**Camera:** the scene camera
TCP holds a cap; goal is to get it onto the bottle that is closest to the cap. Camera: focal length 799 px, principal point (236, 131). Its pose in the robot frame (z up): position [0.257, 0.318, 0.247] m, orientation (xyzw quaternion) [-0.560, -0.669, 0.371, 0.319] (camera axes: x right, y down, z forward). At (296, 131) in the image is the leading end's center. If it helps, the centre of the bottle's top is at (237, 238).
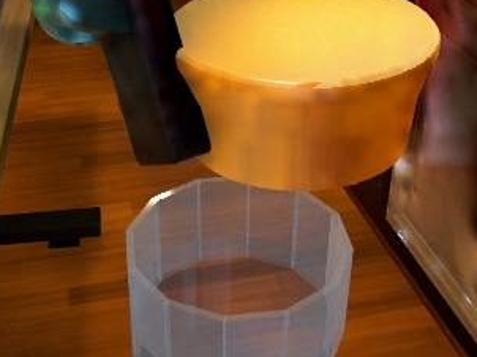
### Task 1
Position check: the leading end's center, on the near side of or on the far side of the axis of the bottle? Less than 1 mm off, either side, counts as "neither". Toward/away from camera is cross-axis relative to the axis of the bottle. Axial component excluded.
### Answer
far side
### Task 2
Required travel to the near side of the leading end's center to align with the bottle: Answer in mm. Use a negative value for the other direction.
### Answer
28
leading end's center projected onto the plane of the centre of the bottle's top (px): (294, 156)
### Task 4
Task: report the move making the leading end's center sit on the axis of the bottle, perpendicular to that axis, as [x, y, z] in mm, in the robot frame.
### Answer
[28.6, -7.2, 0.0]
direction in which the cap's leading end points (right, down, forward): [0.02, 0.87, 0.49]
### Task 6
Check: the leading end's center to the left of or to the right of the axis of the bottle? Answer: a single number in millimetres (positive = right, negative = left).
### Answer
10
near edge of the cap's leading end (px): (296, 192)
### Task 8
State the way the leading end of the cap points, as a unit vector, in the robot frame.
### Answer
[0.03, 0.04, -1.00]
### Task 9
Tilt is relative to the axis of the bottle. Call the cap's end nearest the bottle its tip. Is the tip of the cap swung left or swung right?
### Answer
It's swung right.
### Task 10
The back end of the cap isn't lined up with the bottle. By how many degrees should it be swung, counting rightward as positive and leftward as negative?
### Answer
+2.1°
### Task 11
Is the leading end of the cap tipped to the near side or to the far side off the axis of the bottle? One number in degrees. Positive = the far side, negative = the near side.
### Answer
-2.0
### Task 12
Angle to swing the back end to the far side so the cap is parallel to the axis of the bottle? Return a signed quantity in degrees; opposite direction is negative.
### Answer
-2.0
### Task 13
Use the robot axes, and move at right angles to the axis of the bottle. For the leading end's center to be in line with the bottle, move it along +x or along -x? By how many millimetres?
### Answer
+x, 29 mm
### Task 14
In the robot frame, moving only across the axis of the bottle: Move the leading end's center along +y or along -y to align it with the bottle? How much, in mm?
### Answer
-y, 7 mm
